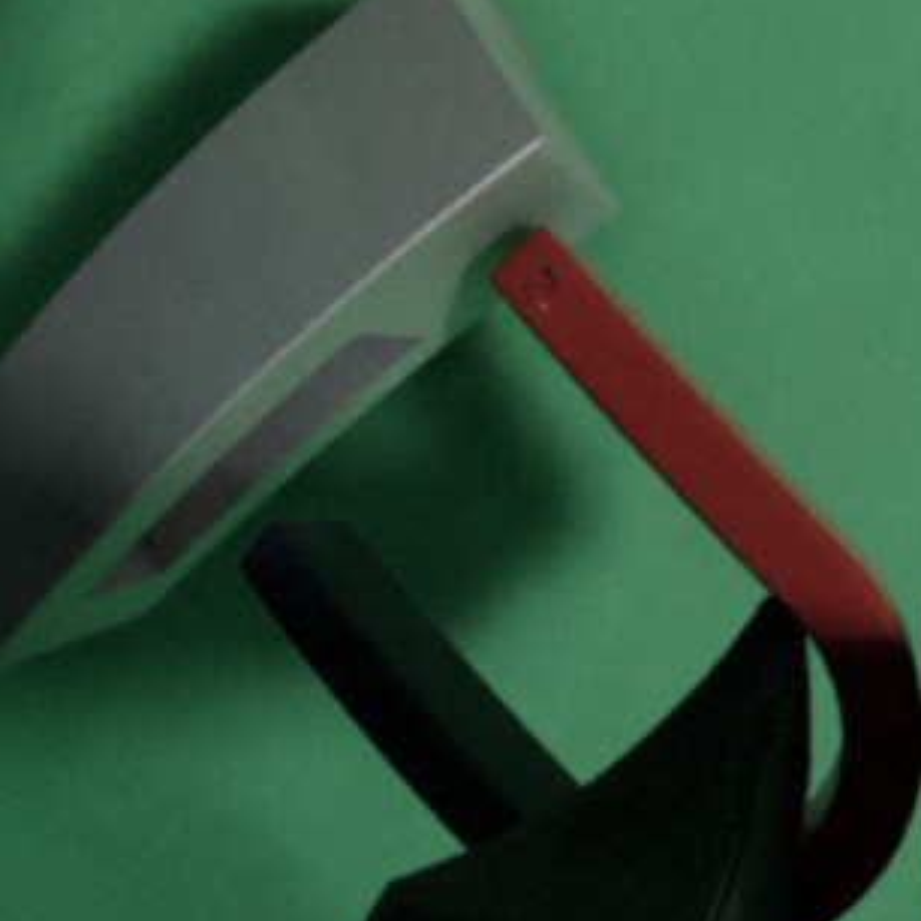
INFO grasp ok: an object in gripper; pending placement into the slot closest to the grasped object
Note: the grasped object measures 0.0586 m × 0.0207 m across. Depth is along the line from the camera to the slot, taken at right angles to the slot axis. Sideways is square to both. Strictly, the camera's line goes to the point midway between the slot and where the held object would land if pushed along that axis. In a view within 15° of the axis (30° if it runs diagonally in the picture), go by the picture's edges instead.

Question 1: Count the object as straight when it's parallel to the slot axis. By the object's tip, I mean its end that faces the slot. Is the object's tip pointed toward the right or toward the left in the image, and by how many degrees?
Toward the left, 4°

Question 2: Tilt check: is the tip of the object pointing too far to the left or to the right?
left

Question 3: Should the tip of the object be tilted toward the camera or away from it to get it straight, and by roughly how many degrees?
Toward the camera, 10°

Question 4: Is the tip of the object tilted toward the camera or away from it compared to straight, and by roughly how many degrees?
Away from the camera, 10°

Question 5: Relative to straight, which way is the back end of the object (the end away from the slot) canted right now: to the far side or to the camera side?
Camera side

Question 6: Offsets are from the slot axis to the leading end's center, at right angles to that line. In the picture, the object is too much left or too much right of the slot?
Too much right

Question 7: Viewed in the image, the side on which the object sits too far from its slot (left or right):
Right

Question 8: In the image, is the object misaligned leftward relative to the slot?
No
